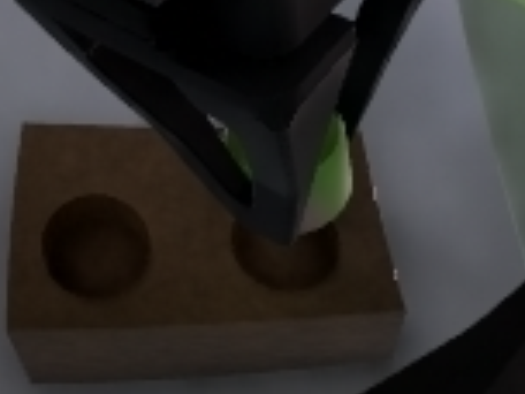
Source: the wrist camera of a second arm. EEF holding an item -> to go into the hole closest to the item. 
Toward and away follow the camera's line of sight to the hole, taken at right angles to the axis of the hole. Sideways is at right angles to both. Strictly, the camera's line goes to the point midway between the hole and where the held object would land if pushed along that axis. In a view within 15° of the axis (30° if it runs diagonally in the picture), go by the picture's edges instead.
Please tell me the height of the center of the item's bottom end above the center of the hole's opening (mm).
28.1 mm
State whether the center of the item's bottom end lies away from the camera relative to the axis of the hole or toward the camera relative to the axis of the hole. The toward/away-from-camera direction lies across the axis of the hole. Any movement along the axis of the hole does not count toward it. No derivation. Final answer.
toward
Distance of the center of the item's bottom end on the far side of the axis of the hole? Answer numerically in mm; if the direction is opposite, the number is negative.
-2.8
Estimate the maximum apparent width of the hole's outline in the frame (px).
112 px
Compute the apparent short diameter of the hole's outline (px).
95 px
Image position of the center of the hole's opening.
[285, 241]
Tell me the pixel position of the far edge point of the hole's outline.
[290, 194]
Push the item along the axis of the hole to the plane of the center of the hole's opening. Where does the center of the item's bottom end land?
[284, 249]
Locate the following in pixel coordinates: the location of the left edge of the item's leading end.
[232, 181]
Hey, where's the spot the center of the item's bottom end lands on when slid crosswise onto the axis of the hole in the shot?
[293, 174]
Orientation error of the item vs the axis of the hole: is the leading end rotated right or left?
right
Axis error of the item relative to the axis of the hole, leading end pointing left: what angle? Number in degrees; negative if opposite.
-13
